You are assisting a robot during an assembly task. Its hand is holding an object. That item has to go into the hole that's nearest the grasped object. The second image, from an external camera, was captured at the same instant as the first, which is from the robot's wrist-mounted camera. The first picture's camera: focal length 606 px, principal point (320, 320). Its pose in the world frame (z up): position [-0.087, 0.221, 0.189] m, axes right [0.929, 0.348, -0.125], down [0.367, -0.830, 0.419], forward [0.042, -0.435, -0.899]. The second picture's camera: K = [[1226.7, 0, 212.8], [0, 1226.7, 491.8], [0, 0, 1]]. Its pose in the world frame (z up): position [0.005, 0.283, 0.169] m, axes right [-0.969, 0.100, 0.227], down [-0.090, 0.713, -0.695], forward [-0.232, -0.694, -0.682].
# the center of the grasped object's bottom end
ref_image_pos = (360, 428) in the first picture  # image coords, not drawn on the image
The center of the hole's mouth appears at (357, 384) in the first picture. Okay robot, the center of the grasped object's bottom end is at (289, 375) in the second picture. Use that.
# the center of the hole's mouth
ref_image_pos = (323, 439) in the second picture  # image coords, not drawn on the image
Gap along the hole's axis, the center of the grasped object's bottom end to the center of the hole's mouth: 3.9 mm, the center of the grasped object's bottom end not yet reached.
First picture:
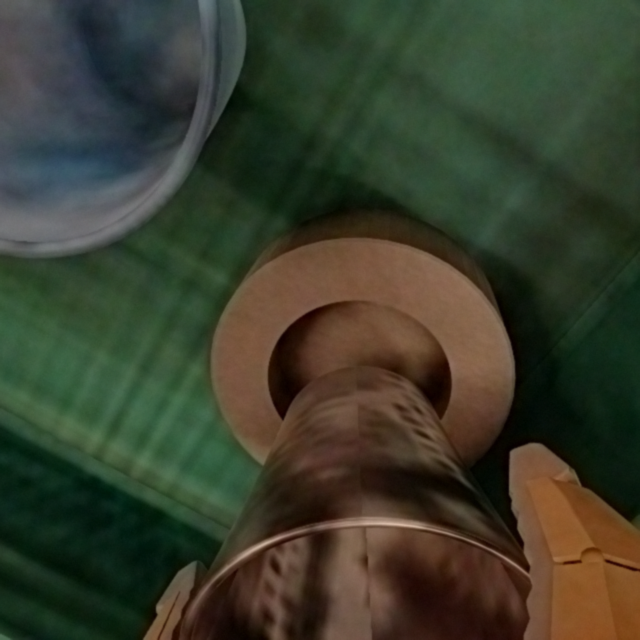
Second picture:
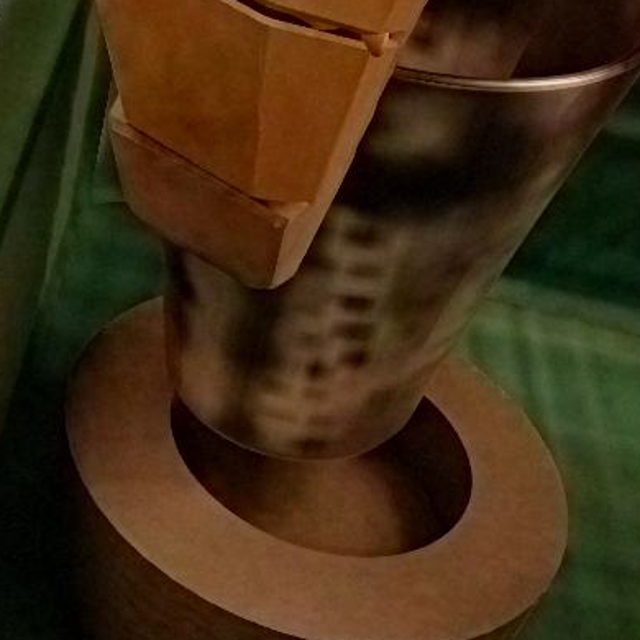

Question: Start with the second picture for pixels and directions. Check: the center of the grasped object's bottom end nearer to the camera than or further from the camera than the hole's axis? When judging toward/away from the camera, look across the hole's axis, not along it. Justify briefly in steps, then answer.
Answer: The second picture: leading end at (289, 375), hole at (323, 439)
The first picture: leading end at (360, 428), hole at (357, 384)
Let g be the gap along the axis, d the offset away from the second picture's camera, and s the offset to the right in the second picture
s ≈ -9.5 mm
In the second picture it looks 8.2 mm out along the axis: 0.78 g + 0.63 d + 0.02 s = 8.2
In the first picture it looks 2.3 mm across the axis (right is positive): -0.61 d - 0.79 s = 2.3
Solving: g = 3.9 mm, d = 8.5 mm
Answer: further

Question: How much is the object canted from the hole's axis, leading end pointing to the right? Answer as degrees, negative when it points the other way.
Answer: 3

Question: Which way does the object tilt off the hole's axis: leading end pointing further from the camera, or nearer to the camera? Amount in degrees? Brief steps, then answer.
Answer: If it were straight, the object would be seen about 53° from end-on
It's seen about 49° from end-on
Its rear end leans 53 - 49 = 4° nearer to the camera, so its leading end points further from the camera
Answer: further, 4°

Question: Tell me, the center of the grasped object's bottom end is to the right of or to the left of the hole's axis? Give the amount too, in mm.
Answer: left, 9.5 mm

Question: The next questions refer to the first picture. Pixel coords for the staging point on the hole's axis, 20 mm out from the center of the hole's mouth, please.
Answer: (352, 423)

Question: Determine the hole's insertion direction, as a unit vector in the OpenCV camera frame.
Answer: [0.12, -0.42, 0.90]

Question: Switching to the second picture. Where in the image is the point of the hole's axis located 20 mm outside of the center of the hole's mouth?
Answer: (359, 349)

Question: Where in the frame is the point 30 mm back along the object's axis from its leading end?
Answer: (326, 236)

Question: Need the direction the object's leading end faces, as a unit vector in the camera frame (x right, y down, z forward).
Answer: [-0.15, 0.67, 0.73]

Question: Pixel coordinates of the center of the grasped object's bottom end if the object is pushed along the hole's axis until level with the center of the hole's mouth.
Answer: (283, 392)

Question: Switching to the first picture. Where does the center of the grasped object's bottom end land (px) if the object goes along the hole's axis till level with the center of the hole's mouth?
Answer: (360, 420)

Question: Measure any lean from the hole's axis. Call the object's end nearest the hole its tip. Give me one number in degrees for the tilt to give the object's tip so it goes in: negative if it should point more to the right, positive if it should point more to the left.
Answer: -5°
